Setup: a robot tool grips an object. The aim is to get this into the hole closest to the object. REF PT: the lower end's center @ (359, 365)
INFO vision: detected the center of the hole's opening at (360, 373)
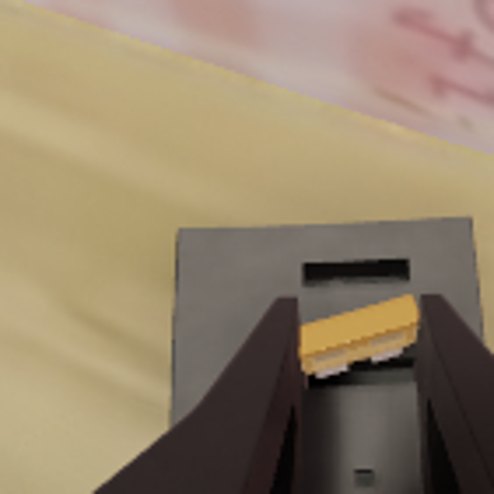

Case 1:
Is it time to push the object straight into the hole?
No. Tilt the object's top 9° toward the bottom of the picture, pivoting on its lower end. Twist it 15° clockwise, as seen from its top. Then guide it straight in.

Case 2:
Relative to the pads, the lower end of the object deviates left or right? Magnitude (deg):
Right, 2°

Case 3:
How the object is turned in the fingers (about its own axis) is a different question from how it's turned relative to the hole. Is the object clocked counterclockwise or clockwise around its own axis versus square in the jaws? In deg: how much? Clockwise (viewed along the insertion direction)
Counterclockwise, 16°
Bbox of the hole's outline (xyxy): [303, 357, 417, 387]
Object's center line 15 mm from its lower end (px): (356, 332)
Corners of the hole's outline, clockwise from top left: (303, 362), (415, 357), (417, 382), (304, 387)
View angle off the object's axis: 19°
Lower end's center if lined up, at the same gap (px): (359, 367)
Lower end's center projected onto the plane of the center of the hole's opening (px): (360, 370)
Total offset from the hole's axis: 0 mm
